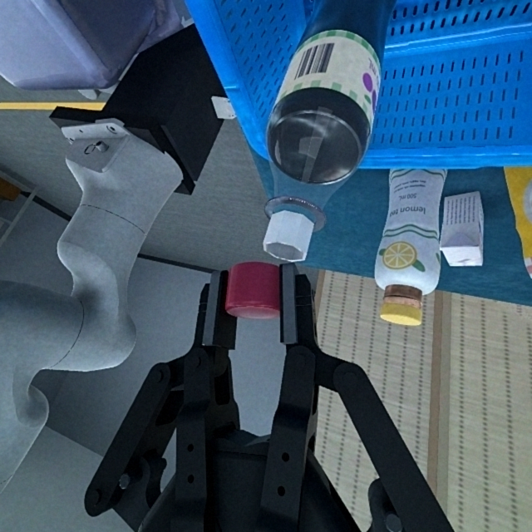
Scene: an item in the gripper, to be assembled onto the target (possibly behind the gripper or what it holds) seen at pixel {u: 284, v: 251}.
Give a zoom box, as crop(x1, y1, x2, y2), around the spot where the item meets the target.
crop(190, 200, 330, 340)
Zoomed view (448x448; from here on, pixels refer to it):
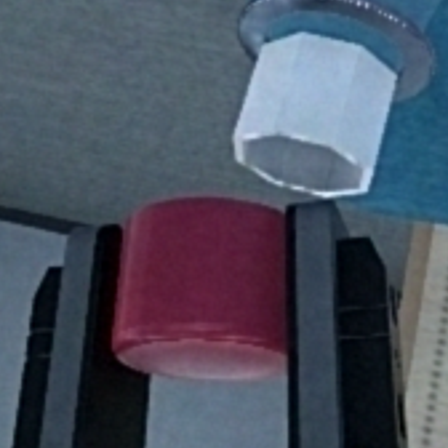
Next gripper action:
Tilt the item's back end 13.2 deg left and 7.3 deg away from the camera, pivoting on its leading end. Move the item 10.1 mm right and 4.5 mm towards the camera. Then guide it straight on.
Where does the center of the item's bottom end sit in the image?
[215, 236]
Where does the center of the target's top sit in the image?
[301, 165]
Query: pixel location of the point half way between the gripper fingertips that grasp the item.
[214, 271]
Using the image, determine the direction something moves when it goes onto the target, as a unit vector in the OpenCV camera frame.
[0.28, -0.91, 0.31]
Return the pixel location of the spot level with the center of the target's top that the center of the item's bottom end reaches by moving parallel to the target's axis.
[239, 157]
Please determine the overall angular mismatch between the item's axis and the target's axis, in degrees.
15.0 deg
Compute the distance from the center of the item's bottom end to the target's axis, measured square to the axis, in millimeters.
11.1 mm
